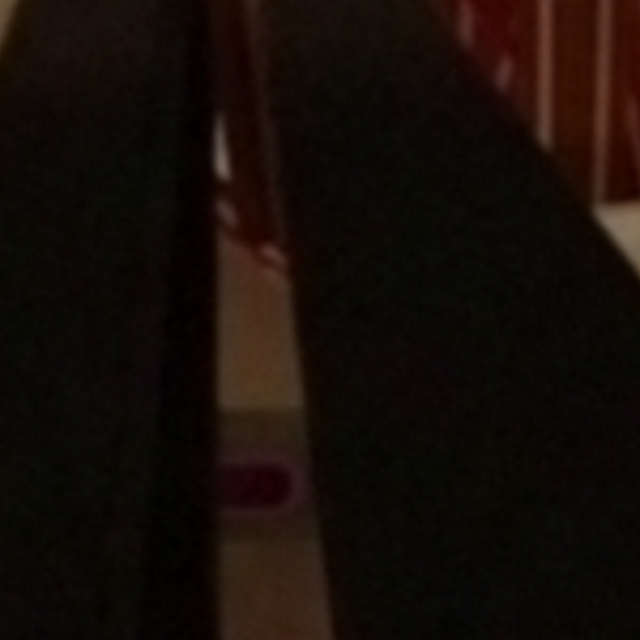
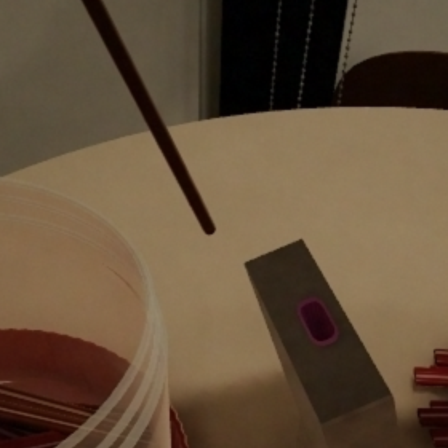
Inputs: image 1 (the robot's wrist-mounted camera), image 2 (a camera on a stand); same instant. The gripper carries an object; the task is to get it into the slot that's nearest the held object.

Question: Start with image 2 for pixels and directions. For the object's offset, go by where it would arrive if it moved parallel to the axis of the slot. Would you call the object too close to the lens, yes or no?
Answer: No

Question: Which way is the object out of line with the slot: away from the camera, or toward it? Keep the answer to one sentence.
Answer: It is out of line away from the camera.

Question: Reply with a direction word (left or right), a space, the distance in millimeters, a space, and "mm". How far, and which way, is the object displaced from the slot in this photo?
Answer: left 10.1 mm

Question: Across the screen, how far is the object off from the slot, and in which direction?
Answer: 10.1 mm to the left

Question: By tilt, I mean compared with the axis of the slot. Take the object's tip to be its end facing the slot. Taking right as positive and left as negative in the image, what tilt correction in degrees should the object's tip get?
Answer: -4°

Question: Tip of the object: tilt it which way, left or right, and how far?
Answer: 4° to the left

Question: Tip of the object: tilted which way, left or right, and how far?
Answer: 4° to the right
